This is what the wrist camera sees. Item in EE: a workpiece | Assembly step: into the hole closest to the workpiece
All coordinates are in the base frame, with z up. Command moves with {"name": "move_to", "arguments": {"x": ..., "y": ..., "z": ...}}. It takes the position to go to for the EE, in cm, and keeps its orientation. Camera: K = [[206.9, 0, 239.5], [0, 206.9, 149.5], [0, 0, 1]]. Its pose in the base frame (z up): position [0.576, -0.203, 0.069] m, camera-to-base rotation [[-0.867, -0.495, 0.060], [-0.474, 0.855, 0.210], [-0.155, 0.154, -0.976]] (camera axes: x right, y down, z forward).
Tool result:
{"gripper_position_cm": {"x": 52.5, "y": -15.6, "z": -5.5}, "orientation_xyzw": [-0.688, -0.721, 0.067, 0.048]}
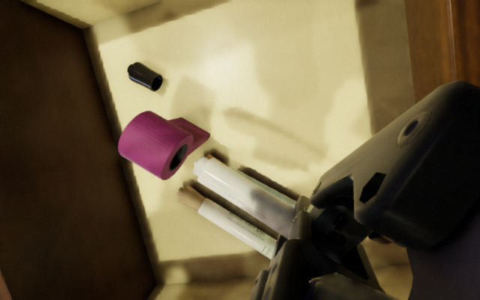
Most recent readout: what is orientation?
[-0.688, -0.721, 0.067, 0.048]
